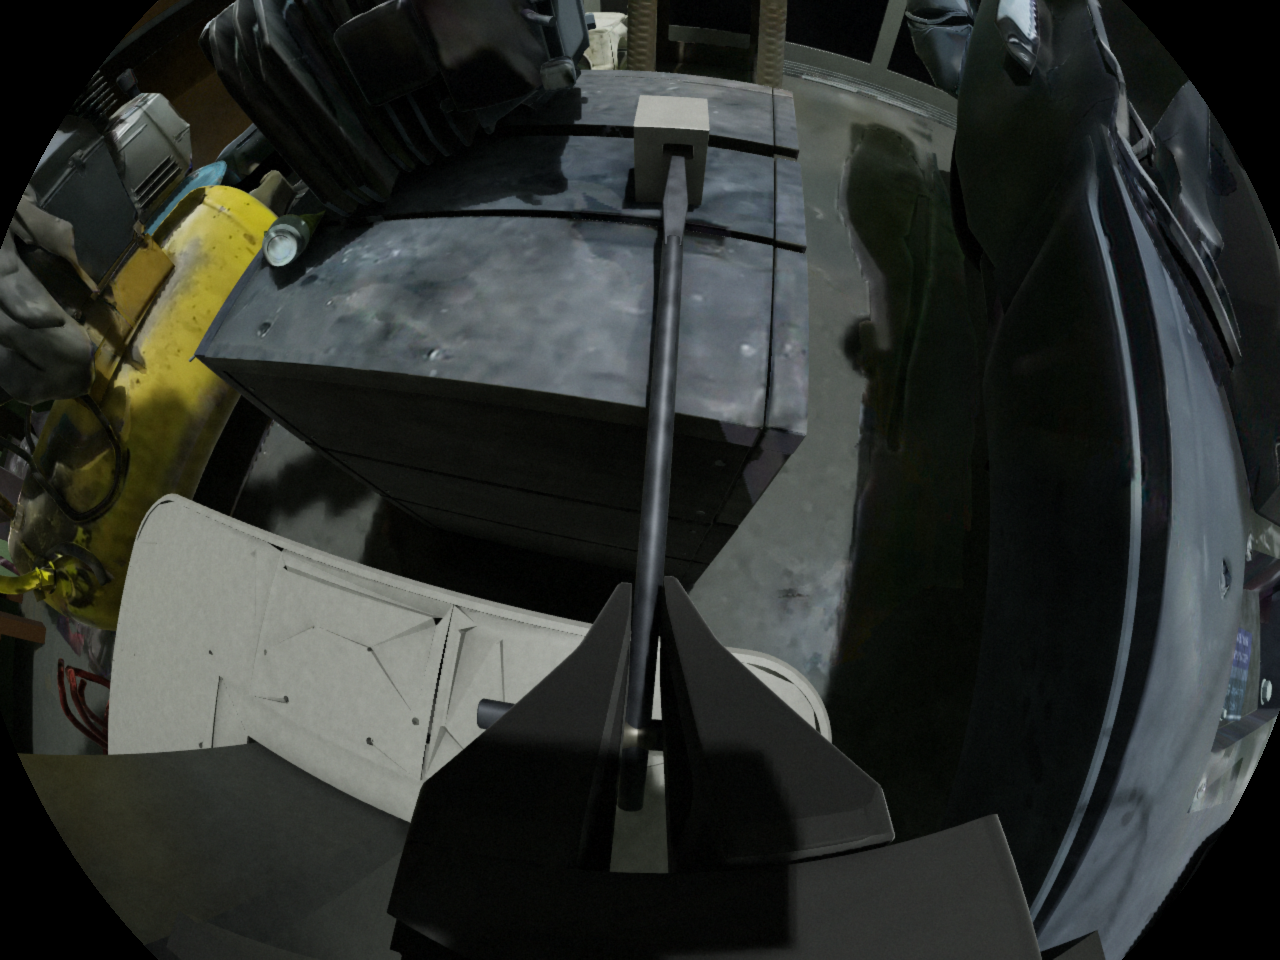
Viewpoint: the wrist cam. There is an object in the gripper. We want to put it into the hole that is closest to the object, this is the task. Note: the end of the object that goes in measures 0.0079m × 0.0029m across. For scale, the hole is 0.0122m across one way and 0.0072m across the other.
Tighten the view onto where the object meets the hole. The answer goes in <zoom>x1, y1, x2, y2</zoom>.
<zoom>630, 120, 730, 220</zoom>
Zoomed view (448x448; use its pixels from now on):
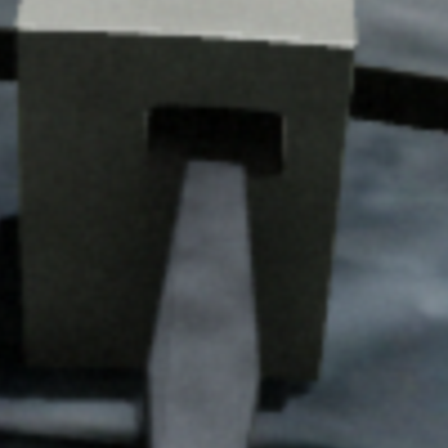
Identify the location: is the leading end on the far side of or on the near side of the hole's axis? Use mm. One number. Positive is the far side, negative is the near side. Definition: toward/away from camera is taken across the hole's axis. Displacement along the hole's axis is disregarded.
2
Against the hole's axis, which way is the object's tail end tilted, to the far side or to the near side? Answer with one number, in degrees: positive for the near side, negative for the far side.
-7
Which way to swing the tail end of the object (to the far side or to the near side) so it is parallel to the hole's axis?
near side
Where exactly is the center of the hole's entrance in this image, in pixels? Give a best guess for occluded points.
(214, 141)
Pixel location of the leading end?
(214, 164)
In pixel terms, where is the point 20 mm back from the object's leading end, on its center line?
(207, 303)
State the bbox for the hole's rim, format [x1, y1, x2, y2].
[143, 103, 288, 179]
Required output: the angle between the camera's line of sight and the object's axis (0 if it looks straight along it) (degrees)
37
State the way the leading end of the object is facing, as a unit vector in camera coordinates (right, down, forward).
[0.08, -0.97, 0.23]
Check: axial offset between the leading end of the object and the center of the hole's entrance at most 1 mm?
yes
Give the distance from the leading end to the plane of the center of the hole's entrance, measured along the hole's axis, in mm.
1
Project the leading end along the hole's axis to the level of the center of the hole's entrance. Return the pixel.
(215, 161)
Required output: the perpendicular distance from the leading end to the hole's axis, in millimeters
2
